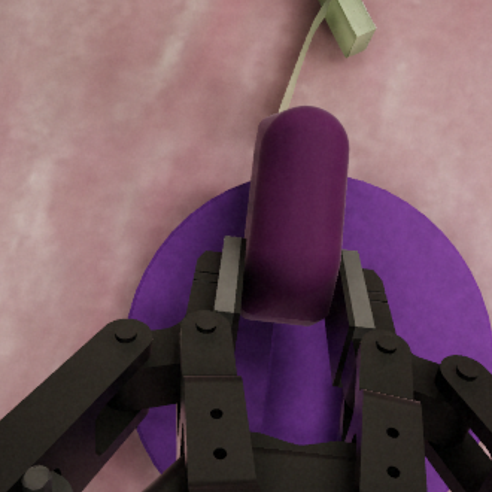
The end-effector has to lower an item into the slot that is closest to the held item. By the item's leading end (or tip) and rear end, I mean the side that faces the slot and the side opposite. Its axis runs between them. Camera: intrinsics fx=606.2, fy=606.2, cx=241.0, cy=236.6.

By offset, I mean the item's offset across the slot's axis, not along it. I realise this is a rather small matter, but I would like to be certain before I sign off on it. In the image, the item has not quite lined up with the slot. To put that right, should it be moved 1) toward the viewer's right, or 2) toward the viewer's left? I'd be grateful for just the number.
1
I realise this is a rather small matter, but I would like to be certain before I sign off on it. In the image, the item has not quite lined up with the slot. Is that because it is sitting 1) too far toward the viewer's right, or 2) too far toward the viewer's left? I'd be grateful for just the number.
2
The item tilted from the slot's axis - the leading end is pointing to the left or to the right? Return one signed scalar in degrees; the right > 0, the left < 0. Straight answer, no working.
0
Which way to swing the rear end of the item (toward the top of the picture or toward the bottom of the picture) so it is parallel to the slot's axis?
Down
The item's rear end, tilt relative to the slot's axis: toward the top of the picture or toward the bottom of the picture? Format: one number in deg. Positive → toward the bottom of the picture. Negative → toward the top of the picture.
-4
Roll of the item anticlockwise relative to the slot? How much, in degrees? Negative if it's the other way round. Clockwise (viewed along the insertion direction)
1
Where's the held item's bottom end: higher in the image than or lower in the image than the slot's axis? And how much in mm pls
Higher, 41.7 mm
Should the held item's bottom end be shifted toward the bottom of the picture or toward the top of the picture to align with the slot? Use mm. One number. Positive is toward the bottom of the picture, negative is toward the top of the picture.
41.7
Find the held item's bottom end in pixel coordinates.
(286, 227)
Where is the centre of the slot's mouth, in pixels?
(311, 353)
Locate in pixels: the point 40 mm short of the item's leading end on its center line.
(304, 192)
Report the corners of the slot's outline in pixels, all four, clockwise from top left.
(281, 255), (361, 265), (343, 456), (259, 445)
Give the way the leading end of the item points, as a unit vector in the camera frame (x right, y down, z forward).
[-0.05, 0.23, 0.97]
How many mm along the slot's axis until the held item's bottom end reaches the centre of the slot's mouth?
Unclear from nearly end-on: probably 9 to 32 mm. A side view would help.
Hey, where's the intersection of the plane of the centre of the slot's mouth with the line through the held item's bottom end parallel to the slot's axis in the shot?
(282, 233)
